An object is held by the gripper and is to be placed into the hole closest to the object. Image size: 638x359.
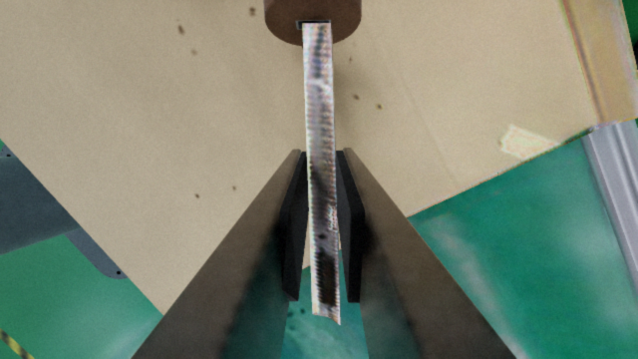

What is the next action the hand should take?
Turn the object 12 degrees clockwise, as seen from its back end. Move the object 1.8 mm to the left and 7.2 mm away from the viewer. Then push it straight in.
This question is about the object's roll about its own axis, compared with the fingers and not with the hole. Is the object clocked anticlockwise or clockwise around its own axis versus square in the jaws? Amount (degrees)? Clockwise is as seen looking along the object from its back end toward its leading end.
anticlockwise, 10 degrees
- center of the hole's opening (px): (313, 24)
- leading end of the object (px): (317, 24)
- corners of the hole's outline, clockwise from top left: (297, 21), (328, 20), (328, 28), (298, 28)
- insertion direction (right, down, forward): [-0.03, -0.98, -0.17]
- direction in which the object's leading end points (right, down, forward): [-0.03, -0.99, -0.16]
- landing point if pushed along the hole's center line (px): (317, 14)
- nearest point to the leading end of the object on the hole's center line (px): (313, 33)
